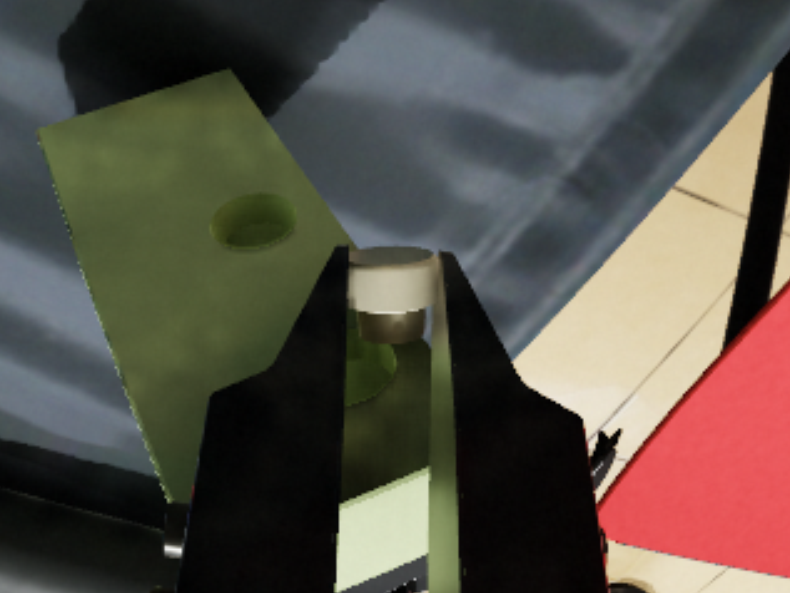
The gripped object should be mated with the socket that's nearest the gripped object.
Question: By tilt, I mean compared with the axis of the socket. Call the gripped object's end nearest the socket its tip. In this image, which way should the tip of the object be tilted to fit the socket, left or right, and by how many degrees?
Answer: Right, 6 degrees
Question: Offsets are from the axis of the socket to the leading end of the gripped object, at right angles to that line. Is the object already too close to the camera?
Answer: Yes
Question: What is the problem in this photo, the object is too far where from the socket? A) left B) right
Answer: B
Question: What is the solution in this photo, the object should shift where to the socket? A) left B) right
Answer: A
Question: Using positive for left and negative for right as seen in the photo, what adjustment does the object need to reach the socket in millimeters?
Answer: +6.5 mm
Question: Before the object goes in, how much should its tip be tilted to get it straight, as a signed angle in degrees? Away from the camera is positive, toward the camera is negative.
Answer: +28°
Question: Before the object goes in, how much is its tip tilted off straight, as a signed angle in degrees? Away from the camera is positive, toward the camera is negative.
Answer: -28°
